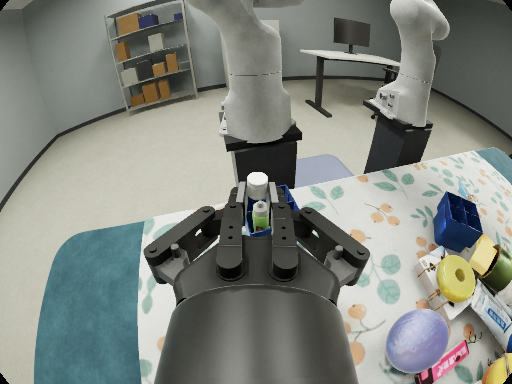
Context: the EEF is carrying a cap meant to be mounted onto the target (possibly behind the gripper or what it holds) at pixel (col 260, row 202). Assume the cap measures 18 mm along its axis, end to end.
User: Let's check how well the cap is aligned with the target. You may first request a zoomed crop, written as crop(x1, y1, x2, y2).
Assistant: crop(210, 130, 310, 230)
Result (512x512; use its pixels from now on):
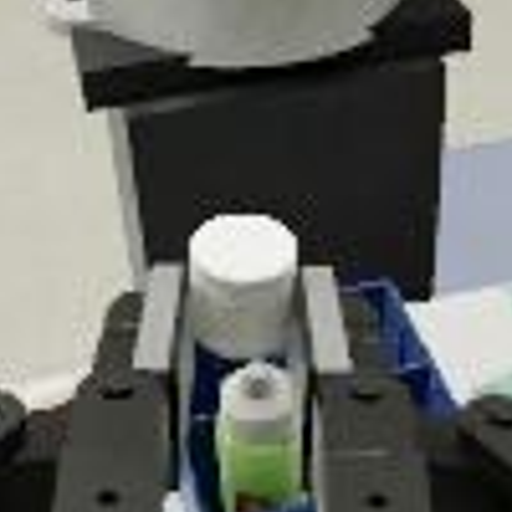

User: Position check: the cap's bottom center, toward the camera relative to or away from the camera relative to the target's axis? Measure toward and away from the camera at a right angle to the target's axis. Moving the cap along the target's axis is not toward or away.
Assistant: Toward

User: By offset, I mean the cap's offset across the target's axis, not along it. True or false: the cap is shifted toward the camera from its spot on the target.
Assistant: True

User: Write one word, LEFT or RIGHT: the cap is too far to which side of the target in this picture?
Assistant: LEFT

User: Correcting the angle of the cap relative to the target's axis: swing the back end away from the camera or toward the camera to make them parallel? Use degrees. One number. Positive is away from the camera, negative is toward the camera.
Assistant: +1
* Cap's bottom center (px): (242, 324)
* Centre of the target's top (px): (257, 369)
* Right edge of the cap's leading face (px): (292, 323)
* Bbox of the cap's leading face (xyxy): [191, 291, 292, 360]
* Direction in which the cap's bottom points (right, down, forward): [-0.01, 0.73, 0.69]
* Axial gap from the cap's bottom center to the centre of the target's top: 16.0 mm
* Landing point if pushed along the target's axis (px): (246, 388)
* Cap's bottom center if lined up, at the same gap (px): (253, 306)
